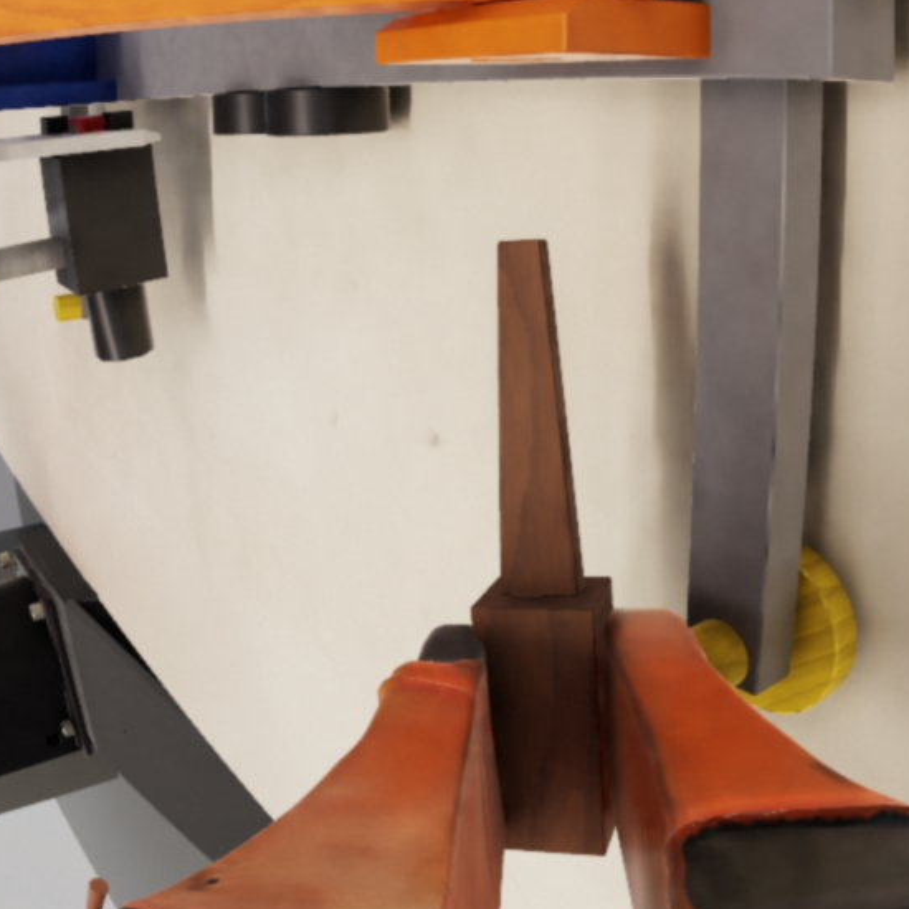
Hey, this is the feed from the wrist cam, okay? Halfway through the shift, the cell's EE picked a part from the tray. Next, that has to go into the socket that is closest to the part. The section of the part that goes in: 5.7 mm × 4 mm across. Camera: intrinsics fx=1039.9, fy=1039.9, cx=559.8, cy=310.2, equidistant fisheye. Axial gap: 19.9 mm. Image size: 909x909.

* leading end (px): x=522, y=240
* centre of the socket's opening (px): x=515, y=58
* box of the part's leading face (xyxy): [496, 238, 548, 241]
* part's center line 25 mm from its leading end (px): x=535, y=463
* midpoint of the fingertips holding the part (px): x=547, y=679
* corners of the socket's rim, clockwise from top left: x=473, y=59, x=557, y=56, x=555, y=58, x=475, y=60
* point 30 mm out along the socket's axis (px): x=523, y=329
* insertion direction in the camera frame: [-0.03, -0.98, -0.21]
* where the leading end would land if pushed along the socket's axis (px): x=517, y=58
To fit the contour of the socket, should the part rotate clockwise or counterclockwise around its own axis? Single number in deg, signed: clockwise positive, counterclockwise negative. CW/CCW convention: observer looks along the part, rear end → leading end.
14.7
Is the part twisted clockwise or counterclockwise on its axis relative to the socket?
counterclockwise
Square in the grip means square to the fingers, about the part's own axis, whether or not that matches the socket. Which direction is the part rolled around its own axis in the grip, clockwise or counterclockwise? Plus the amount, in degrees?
14.8° counterclockwise
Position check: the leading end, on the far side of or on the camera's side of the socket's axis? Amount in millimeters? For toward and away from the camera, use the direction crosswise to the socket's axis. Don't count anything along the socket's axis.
Can't tell exactly from this view: somewhere between 14.0 mm to the camera's side and 10.0 mm to the far side. I'd look again from closer, or from another side.
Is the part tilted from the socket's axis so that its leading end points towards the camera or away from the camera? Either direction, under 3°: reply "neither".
away
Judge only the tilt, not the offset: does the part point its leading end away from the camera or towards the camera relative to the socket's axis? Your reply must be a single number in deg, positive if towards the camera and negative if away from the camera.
-9.7
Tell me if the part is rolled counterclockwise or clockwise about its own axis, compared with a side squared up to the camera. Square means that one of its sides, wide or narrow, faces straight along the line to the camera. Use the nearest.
counterclockwise
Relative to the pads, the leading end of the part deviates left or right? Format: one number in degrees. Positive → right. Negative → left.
0.0
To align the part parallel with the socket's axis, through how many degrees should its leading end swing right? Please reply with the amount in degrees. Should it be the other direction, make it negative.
1.3
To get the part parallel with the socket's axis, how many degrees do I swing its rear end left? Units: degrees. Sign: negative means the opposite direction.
1.3
